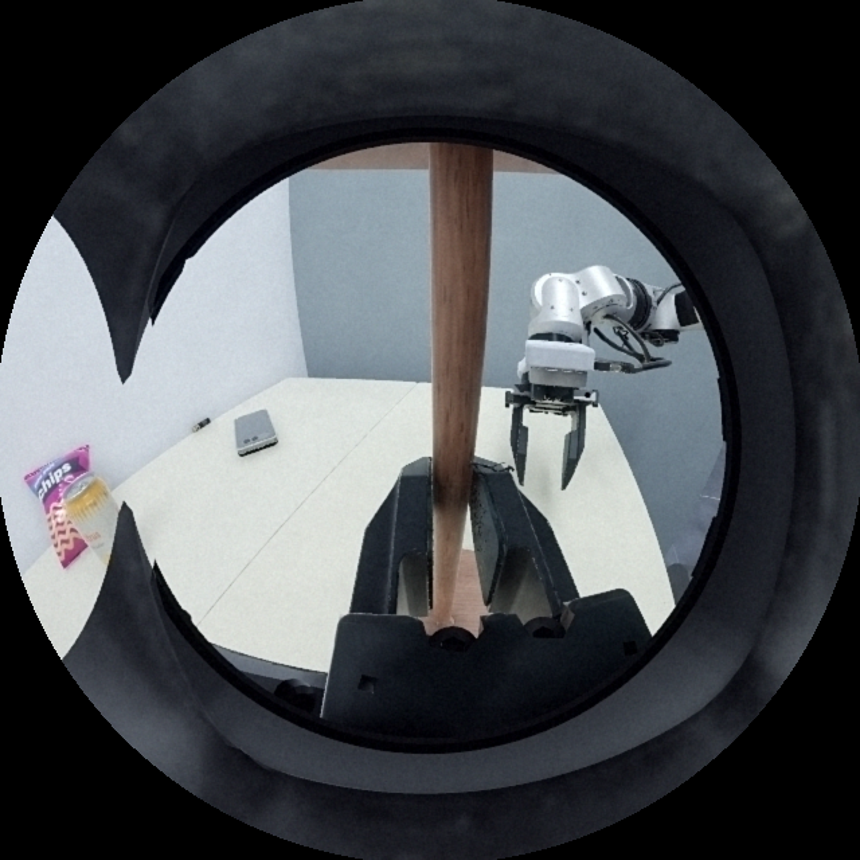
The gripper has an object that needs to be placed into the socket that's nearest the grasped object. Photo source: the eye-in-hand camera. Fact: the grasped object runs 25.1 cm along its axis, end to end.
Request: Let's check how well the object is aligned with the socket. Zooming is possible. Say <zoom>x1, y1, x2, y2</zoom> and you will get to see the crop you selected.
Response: <zoom>370, 540, 510, 680</zoom>
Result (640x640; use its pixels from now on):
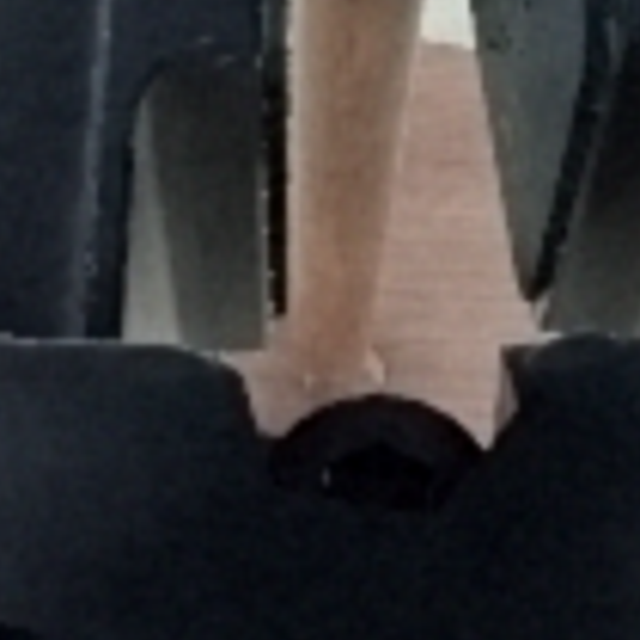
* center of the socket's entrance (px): (343, 371)
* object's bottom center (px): (330, 347)
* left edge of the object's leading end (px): (291, 348)
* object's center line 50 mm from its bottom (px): (339, 242)
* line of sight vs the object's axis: 16 degrees
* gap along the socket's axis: 4.0 mm
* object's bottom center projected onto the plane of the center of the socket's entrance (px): (330, 358)

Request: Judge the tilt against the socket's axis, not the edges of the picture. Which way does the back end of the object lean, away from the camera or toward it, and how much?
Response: Toward the camera, 11 degrees.

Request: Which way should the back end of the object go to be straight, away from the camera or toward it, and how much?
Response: Away from the camera, 11 degrees.

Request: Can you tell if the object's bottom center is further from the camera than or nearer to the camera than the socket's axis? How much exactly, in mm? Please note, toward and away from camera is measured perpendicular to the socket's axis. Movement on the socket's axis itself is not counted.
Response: further, 2.5 mm

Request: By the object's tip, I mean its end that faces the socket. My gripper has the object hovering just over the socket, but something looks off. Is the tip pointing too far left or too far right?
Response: Too far left.

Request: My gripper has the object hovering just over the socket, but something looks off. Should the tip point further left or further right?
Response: Further right.

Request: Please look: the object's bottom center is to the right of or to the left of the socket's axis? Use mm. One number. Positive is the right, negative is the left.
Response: -2.0

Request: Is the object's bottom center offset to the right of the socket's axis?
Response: no
